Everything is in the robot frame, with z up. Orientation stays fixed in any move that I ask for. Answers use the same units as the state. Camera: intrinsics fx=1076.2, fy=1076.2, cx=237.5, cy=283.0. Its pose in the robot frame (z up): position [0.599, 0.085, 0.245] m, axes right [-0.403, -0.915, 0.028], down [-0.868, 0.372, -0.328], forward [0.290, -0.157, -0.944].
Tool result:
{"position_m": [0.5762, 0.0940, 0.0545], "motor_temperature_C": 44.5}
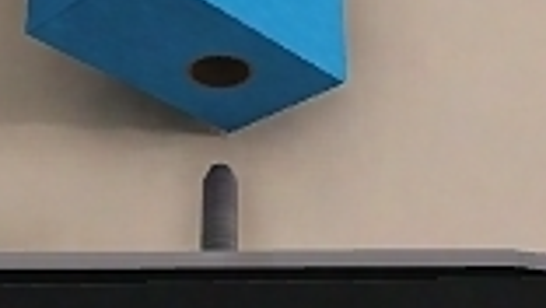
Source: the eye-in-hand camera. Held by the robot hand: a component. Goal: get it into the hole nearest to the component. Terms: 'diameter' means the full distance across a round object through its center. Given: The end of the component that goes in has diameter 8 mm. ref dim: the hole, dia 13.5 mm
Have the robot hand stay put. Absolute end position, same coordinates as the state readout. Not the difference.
[0.5762, 0.0940, 0.0545]
